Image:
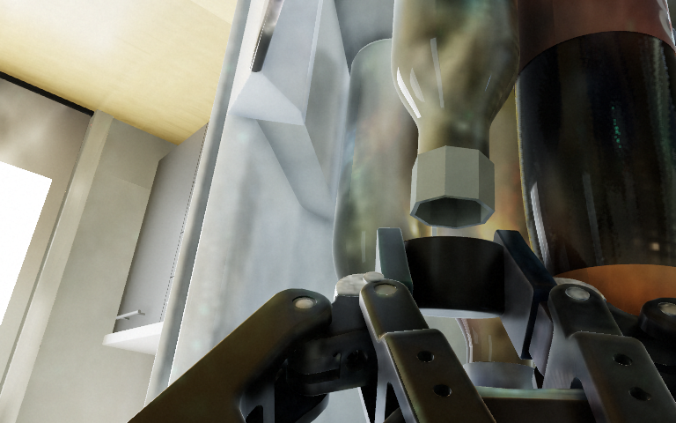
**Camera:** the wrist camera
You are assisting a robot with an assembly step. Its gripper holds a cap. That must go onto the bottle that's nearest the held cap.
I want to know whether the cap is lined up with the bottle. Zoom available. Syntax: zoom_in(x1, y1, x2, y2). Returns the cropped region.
zoom_in(310, 140, 530, 360)
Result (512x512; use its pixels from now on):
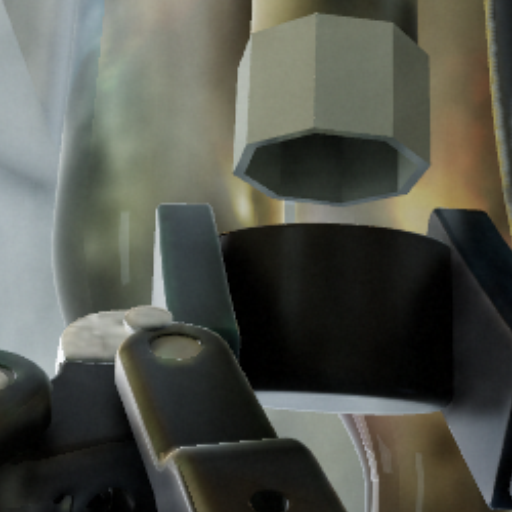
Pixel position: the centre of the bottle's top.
(328, 171)
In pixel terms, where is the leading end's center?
(329, 246)
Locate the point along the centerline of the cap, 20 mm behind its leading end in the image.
(326, 404)
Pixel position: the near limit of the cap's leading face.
(329, 221)
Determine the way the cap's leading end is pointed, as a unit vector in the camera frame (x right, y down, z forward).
[0.07, -0.97, 0.24]
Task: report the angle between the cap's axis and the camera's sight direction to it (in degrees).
79 degrees
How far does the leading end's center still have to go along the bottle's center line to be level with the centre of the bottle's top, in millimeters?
10.5 mm
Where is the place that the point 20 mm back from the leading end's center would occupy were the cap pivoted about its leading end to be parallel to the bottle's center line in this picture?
(327, 400)
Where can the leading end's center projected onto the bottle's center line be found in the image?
(327, 246)
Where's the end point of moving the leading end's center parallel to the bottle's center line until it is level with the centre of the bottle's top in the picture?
(329, 172)
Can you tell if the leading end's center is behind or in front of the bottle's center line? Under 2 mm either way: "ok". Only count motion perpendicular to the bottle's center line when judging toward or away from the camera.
ok
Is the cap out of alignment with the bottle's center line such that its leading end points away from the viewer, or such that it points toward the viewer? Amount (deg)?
toward, 9 degrees
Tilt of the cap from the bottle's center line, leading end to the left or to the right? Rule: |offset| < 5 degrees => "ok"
ok
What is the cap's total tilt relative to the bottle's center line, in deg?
9 degrees
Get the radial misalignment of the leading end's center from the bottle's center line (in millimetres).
0.4 mm
